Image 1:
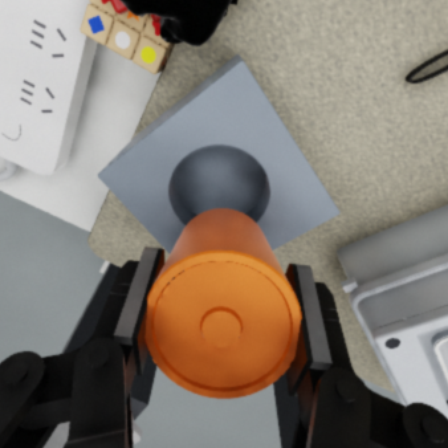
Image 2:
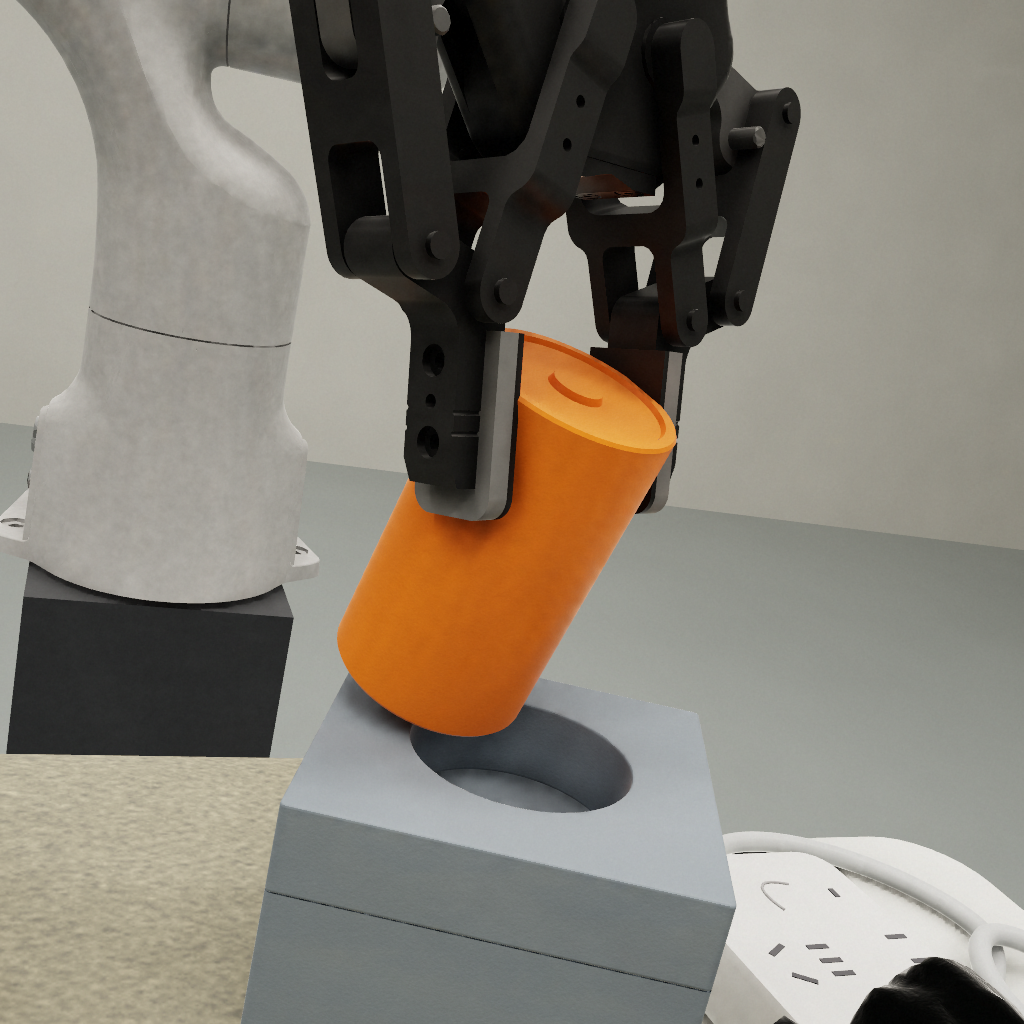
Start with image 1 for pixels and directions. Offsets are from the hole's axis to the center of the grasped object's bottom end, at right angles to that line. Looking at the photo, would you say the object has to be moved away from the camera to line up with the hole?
No

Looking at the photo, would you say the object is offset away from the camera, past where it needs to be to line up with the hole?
Yes

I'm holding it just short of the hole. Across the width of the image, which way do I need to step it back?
To the left.

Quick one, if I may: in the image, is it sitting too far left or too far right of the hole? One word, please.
right

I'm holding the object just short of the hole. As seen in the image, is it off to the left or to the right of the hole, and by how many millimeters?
To the right, 3.2 mm

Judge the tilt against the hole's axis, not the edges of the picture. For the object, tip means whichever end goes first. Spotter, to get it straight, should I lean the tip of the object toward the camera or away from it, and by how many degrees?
Toward the camera, 18°

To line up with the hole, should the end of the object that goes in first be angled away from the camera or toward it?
toward

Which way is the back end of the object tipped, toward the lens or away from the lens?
Toward the lens
